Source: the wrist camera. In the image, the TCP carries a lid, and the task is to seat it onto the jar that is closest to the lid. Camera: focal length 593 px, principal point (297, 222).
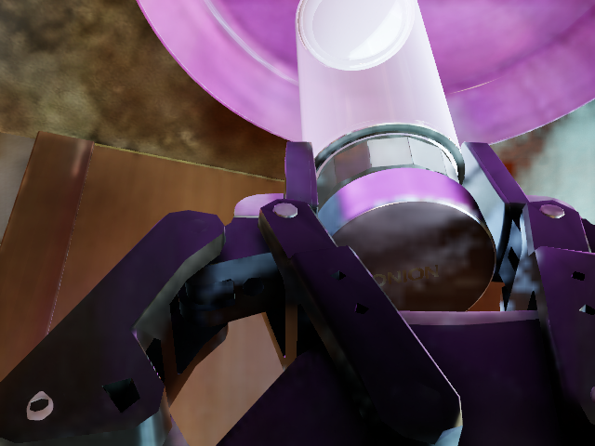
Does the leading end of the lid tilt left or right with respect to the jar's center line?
left
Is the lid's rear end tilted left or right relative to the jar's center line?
right
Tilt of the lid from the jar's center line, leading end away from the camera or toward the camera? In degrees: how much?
away, 14°
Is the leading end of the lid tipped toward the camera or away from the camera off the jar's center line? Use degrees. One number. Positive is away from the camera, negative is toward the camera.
14
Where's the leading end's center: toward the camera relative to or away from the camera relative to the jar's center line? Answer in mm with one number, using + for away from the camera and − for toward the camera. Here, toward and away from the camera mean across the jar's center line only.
-0.3
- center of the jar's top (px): (389, 213)
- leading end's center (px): (395, 241)
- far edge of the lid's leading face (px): (406, 300)
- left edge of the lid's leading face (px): (310, 257)
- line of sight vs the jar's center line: 52°
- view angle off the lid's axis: 41°
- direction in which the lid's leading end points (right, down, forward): [-0.03, -0.61, 0.79]
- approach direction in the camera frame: [-0.04, -0.79, 0.61]
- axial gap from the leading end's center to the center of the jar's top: 9.1 mm
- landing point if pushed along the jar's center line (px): (390, 212)
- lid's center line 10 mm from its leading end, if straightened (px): (400, 274)
